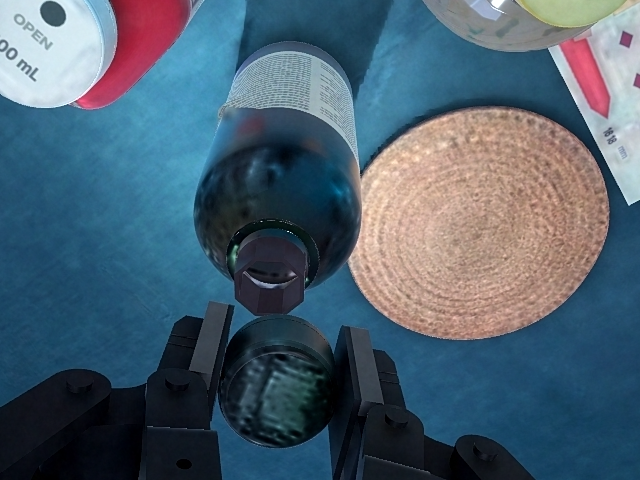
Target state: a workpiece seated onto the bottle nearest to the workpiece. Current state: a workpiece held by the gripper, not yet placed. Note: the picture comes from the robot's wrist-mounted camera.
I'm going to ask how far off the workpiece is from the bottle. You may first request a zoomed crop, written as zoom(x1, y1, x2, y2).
zoom(150, 190, 440, 480)
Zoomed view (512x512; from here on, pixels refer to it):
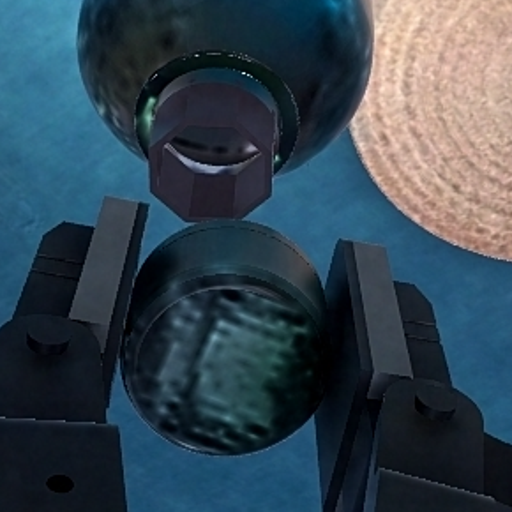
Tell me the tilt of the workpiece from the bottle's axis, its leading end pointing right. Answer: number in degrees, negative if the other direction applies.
-1
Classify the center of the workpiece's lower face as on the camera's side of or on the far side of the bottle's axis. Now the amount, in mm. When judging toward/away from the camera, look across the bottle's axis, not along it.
Camera's side, 5.9 mm
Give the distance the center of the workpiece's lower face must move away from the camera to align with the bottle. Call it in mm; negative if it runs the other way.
5.9
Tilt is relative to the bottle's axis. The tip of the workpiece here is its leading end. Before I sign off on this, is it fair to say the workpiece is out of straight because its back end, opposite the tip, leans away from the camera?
No
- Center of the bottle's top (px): (211, 173)
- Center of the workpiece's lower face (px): (227, 308)
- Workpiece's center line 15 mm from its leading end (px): (226, 356)
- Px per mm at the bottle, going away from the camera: 4.6
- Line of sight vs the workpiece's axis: 26°
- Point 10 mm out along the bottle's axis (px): (207, 204)
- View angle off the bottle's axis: 33°
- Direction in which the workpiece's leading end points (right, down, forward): [-0.04, -0.28, 0.96]
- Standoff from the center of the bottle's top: 45.2 mm
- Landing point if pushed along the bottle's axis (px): (242, 148)
